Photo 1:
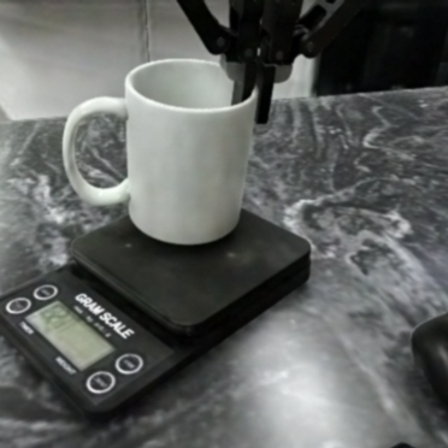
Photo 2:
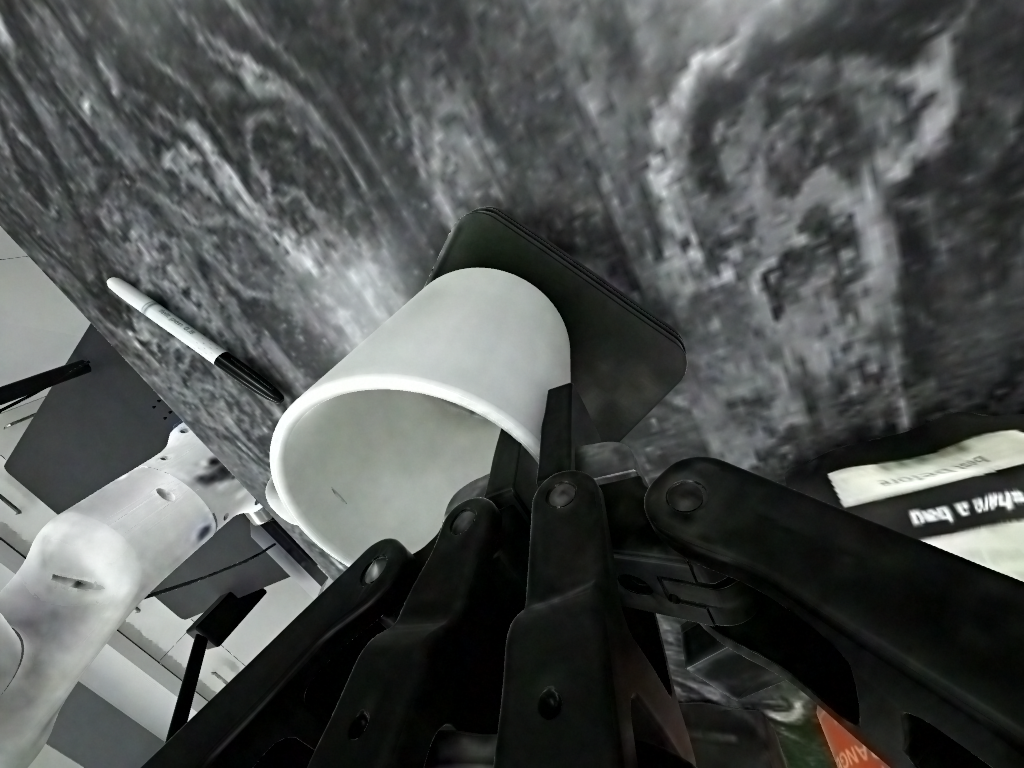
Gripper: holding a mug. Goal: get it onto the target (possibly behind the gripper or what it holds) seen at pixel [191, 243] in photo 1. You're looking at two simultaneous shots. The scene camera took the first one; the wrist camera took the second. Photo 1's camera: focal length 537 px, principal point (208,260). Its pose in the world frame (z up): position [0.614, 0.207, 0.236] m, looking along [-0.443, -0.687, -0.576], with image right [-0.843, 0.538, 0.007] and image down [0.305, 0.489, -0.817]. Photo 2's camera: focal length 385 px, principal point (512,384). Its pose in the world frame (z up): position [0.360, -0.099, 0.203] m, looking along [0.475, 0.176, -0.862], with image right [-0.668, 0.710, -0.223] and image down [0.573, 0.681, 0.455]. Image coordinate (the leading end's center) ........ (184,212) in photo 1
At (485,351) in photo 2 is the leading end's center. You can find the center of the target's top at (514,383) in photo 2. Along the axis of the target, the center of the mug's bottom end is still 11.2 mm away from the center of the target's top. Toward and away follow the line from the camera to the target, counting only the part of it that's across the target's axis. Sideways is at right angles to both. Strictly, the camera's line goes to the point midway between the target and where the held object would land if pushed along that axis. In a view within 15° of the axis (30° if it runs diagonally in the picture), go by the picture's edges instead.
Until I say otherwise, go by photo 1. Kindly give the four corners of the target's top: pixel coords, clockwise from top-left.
(61,242), (194,184), (320,244), (186,332)

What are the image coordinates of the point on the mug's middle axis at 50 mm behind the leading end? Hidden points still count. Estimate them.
(188,150)

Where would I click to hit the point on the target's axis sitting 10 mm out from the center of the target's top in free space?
(191,231)

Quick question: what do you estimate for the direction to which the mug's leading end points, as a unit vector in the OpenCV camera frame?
[-0.08, 0.77, 0.64]

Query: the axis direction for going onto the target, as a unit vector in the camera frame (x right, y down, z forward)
[-0.01, 0.82, 0.58]

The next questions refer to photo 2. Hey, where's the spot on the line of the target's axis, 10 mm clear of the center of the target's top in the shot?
(509,393)

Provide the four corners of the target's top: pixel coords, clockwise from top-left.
(464,196), (704,360), (548,513), (369,401)

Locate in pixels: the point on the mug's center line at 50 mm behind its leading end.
(459,411)

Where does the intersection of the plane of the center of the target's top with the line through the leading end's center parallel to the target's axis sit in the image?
(492,342)

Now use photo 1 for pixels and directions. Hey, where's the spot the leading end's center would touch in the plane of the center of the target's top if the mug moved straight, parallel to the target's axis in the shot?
(184,225)

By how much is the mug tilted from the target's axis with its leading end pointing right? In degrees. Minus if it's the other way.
-4

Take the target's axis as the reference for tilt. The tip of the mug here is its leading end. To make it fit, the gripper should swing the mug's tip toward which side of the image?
Right

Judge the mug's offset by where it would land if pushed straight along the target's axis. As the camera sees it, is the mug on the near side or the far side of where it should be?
the far side

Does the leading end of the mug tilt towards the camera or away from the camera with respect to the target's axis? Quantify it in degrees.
Away, 5 degrees

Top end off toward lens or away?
toward
